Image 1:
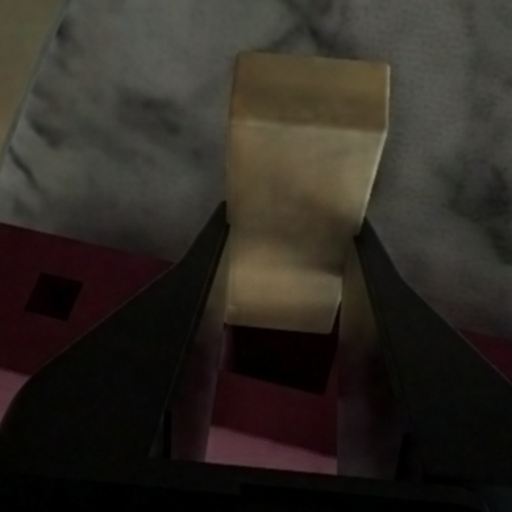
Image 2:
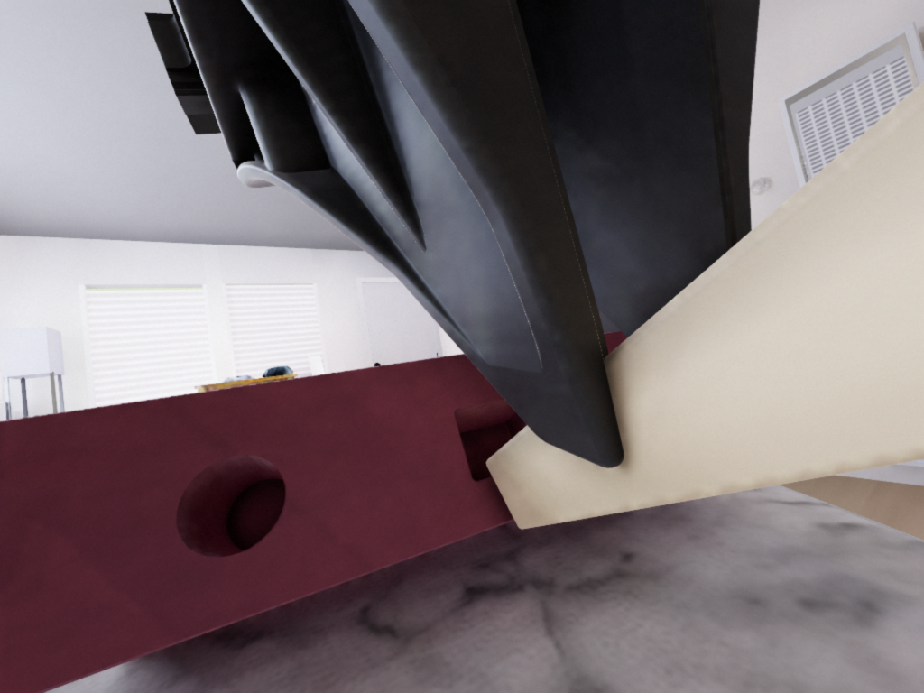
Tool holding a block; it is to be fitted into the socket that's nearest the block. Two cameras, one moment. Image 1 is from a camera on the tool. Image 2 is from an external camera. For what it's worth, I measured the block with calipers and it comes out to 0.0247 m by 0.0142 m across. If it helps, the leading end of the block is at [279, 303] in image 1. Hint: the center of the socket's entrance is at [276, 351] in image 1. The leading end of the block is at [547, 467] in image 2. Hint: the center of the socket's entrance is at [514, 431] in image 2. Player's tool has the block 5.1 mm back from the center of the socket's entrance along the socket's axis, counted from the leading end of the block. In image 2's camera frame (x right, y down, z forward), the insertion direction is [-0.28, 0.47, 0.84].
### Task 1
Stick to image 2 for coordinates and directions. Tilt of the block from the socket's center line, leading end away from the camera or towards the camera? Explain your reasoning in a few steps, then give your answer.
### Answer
Leading end at [547, 467]
50 mm back along its center line: [773, 352]
If it were straight, that would be at [810, 368]
The difference has a component of 15.7 px towards the camera
At about 5.73 px/mm, that's 15.7 / 5.73 = 2.7 mm
Its back end leans asin(2.7 / 50) = 3° that way, so its leading end points away from the camera
Answer: away
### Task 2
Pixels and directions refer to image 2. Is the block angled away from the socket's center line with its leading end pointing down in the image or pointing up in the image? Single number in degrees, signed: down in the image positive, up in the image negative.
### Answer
3
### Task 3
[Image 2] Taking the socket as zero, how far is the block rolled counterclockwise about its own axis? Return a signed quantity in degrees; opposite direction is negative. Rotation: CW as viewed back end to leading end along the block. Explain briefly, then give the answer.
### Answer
Across its leading end, its midline runs from [529, 437] to [566, 500]
Matched to the socket, that would run from [534, 435] to [561, 502]
So it's rolled about 10° counterclockwise
Answer: 10
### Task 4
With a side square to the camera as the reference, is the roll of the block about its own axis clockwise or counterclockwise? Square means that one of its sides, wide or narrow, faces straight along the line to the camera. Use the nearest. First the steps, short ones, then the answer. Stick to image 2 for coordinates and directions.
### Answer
Across its leading end, its midline runs from [529, 437] to [566, 500]
Square to the camera, that would run from [531, 437] to [565, 501]
So it's rolled about 3° counterclockwise
Answer: counterclockwise
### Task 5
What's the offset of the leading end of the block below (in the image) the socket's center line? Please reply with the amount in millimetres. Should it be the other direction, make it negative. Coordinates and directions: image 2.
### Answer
10.0
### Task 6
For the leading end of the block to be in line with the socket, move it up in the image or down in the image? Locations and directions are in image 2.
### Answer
up
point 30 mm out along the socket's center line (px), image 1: [277, 284]
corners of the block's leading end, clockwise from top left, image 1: [230, 271], [334, 281], [330, 336], [224, 325]
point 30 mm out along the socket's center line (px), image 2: [589, 381]
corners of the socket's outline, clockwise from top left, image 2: [452, 409], [548, 389], [574, 451], [473, 482]
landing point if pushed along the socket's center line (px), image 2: [536, 471]
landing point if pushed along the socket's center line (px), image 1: [279, 313]
